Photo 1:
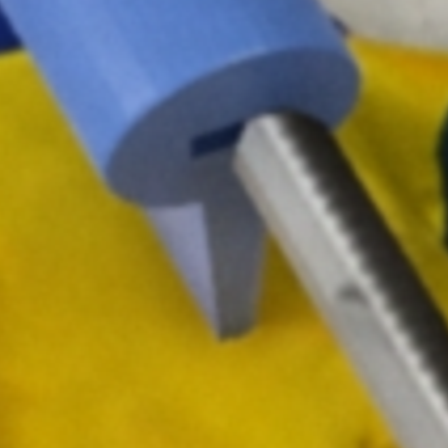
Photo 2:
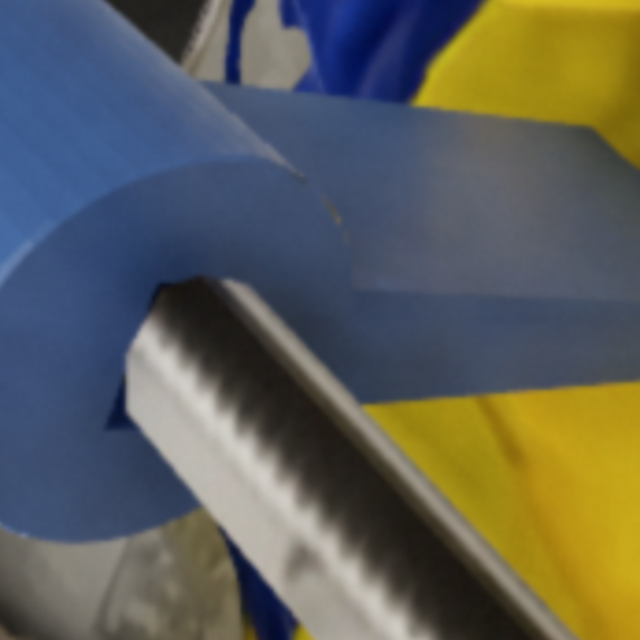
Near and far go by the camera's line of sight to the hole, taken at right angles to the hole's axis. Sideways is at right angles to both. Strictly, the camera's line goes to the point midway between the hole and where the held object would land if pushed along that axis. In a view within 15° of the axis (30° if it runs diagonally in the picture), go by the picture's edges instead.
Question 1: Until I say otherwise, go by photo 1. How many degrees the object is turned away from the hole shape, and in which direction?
8.3° clockwise
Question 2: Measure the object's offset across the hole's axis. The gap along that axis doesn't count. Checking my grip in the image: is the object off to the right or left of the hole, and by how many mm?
Right, 3 mm
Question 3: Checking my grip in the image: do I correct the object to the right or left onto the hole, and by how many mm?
Left, 3 mm
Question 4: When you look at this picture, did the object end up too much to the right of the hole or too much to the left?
right
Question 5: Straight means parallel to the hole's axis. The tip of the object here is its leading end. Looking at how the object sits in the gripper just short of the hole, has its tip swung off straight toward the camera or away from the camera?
Its tip has swung 3.0° away from the camera.
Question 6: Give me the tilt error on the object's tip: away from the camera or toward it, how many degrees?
Away from the camera, 3.0°
